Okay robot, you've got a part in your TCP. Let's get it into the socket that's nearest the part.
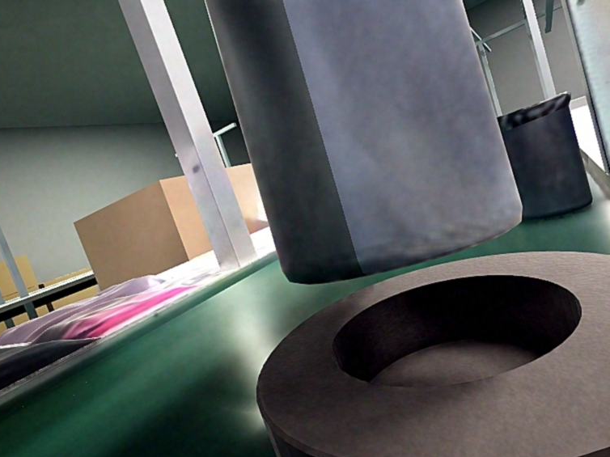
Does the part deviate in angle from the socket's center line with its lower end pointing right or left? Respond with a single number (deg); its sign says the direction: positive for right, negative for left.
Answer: -1.2

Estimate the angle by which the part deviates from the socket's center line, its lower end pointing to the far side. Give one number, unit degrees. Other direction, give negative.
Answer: -6.7

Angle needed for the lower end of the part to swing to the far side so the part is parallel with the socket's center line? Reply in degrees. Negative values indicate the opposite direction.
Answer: 6.7

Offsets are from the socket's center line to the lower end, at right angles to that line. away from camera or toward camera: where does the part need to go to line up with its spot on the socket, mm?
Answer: away from camera, 4 mm

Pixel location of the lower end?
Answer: [397, 253]

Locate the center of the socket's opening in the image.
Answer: [441, 319]

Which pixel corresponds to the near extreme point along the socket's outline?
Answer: [465, 382]

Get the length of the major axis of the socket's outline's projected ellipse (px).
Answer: 253

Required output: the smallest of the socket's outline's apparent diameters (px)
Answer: 104

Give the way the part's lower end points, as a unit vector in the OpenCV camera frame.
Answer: [0.28, 0.96, -0.01]

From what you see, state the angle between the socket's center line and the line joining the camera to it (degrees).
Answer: 66.7

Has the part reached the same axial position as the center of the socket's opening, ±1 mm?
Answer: No

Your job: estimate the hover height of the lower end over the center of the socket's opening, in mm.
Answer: 22

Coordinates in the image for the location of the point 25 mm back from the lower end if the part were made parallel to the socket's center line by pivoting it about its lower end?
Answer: [368, 160]

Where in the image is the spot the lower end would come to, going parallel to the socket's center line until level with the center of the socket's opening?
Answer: [421, 330]
